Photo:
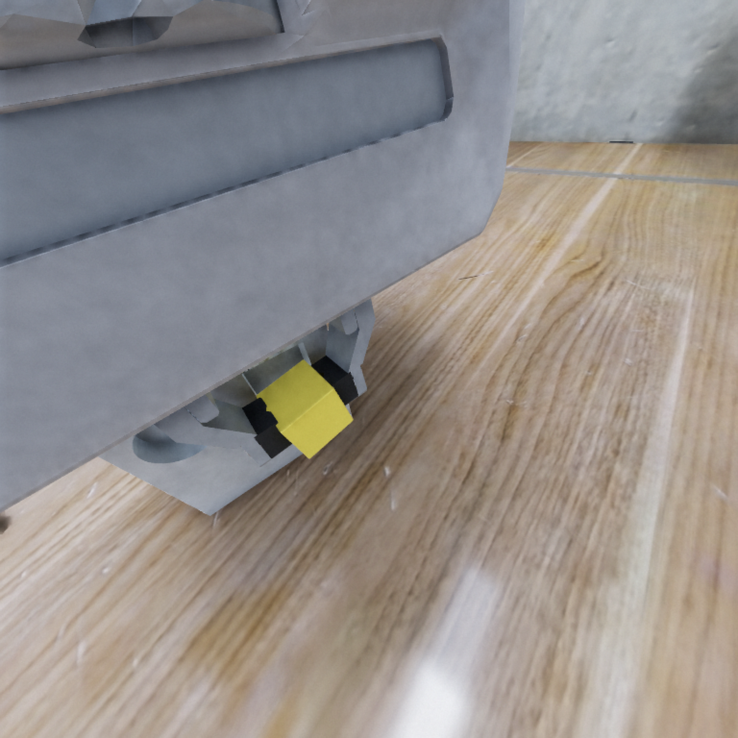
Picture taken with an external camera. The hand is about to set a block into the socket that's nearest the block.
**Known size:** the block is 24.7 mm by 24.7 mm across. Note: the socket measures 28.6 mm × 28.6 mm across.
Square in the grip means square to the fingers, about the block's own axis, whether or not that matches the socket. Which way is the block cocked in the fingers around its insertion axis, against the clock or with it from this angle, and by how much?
Against the clock, 7°
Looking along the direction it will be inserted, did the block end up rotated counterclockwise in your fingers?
Yes
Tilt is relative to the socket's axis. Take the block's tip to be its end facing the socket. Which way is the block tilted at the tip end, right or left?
Left
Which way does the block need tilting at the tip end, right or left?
Right
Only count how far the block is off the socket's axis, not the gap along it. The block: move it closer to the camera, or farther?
Closer
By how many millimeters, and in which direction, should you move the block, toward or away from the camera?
1.8 mm toward the camera
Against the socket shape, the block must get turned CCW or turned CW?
CW
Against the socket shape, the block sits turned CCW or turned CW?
CCW
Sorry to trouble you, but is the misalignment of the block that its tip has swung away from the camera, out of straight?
Yes
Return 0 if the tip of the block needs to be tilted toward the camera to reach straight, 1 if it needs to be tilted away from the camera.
0
